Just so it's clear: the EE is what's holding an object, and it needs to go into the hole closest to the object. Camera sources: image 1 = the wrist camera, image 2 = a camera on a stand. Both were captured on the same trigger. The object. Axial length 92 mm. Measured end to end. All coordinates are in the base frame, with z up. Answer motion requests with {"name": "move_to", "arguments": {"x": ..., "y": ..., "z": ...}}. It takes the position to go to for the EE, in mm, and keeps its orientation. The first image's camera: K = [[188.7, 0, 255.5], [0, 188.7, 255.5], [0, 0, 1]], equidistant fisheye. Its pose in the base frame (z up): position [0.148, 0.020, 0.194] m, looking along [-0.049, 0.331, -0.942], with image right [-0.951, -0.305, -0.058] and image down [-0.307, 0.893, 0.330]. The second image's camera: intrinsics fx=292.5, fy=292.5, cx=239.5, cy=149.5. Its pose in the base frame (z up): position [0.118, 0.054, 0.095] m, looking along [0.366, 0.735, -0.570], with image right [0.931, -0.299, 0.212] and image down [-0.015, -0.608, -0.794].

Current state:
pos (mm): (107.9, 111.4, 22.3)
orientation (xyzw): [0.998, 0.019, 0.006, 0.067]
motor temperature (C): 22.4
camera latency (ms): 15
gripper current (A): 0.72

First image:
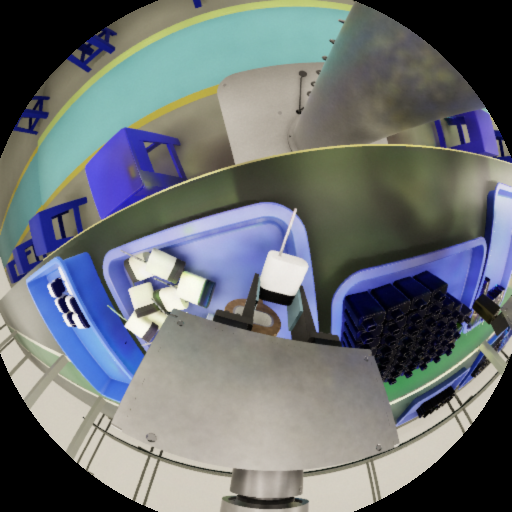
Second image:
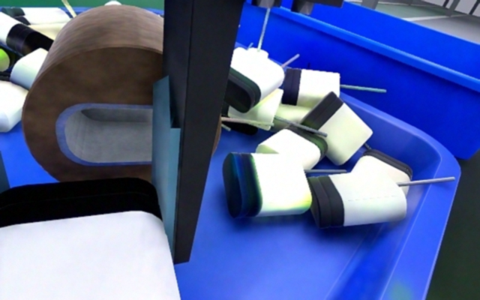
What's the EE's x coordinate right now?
107.9 mm

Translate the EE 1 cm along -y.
{"name": "move_to", "arguments": {"x": 107.9, "y": 101.4, "z": 22.3}}
